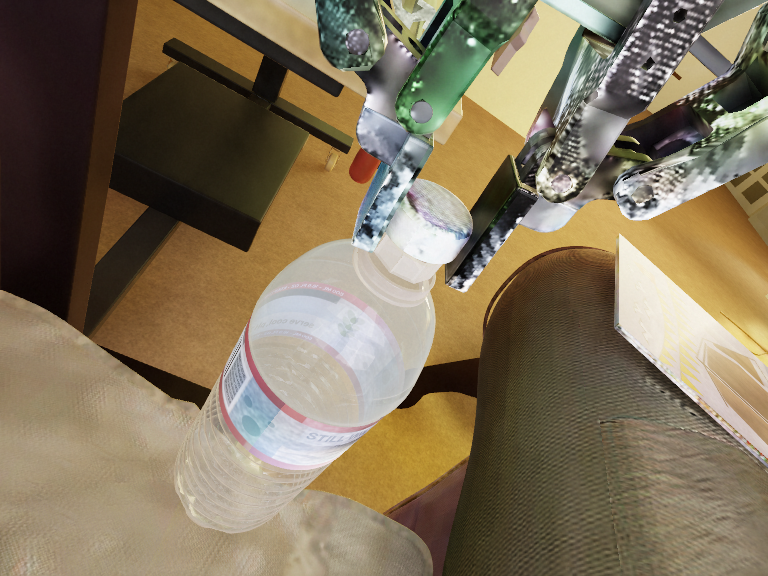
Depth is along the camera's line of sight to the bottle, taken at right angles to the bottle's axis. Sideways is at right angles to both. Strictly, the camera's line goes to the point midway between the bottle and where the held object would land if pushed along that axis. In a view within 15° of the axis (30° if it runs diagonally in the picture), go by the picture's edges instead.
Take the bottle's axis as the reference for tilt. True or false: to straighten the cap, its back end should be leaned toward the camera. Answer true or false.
false

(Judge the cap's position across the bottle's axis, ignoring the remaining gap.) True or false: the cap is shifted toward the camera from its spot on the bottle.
False

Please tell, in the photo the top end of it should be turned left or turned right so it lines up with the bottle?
right

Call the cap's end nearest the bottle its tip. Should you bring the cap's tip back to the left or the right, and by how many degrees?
The left, 4°

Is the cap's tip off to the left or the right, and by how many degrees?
The right, 4°
